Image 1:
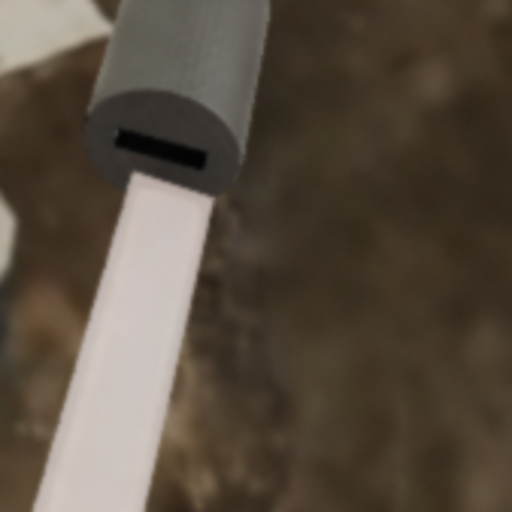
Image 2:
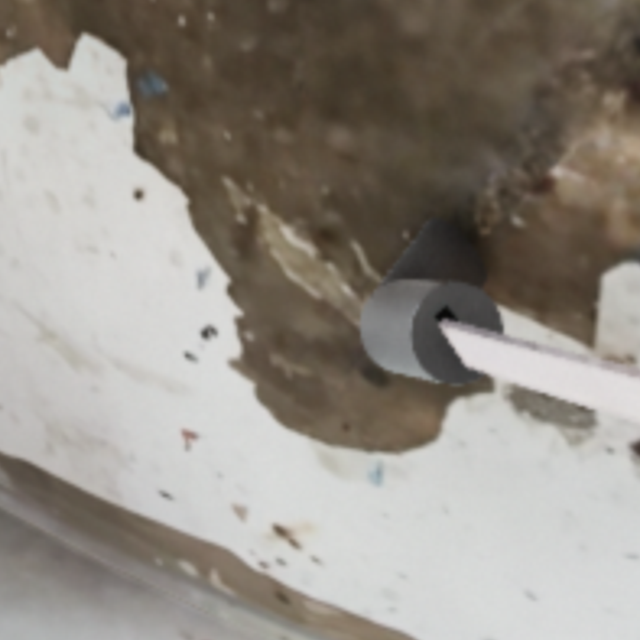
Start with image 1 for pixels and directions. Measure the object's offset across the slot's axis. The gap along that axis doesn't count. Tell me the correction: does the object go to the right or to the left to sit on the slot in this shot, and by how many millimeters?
To the left, 4 millimeters
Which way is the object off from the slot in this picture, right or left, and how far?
Right, 4 mm
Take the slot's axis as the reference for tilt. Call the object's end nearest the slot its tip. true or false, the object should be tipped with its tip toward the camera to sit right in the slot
true
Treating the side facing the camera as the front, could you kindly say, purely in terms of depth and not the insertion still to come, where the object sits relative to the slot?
In front of it
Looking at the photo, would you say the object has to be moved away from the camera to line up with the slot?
Yes
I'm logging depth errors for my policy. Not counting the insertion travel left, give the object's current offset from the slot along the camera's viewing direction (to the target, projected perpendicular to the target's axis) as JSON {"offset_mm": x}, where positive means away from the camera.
{"offset_mm": -7}
